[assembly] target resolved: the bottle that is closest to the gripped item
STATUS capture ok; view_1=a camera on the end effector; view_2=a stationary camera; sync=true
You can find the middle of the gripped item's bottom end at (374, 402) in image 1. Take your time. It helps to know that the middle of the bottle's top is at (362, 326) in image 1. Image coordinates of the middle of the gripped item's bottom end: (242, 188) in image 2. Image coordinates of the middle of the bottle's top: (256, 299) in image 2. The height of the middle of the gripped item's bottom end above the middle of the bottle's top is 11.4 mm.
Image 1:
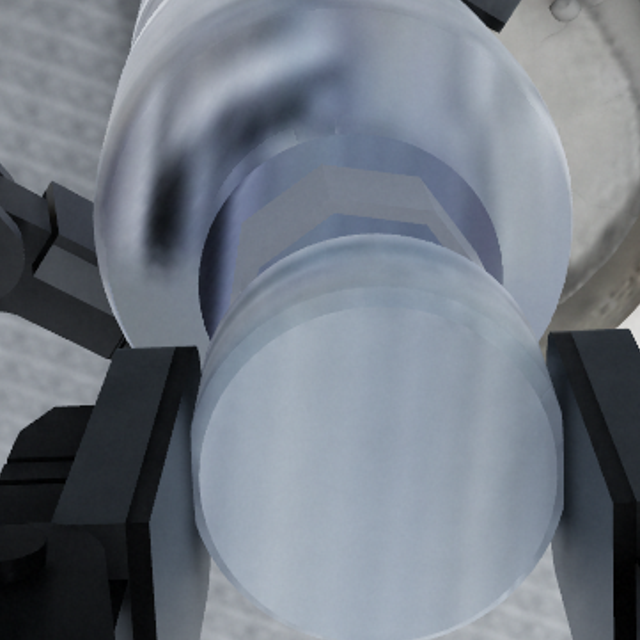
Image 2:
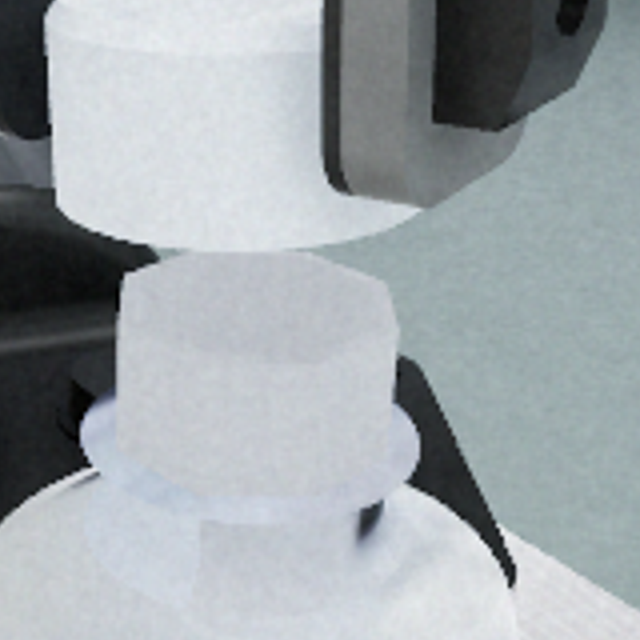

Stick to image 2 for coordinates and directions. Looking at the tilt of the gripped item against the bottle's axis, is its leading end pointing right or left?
Right
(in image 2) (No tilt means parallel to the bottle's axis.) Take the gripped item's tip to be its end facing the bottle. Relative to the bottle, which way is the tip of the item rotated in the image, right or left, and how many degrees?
Right, 3 degrees
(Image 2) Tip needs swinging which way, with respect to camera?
Away from the camera.
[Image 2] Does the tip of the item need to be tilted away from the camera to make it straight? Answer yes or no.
yes
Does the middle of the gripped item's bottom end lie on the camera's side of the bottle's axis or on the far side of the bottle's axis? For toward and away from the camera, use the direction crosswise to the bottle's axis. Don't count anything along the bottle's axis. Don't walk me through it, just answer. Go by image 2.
Camera's side
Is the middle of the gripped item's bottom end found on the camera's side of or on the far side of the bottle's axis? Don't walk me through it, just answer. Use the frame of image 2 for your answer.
Camera's side
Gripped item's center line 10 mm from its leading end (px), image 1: (376, 446)
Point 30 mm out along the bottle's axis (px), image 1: (392, 449)
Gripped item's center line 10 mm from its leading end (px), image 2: (240, 72)
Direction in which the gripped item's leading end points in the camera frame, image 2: [0.02, 0.93, 0.38]
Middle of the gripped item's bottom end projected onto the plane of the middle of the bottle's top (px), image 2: (237, 311)
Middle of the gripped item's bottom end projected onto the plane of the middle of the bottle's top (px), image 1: (363, 358)
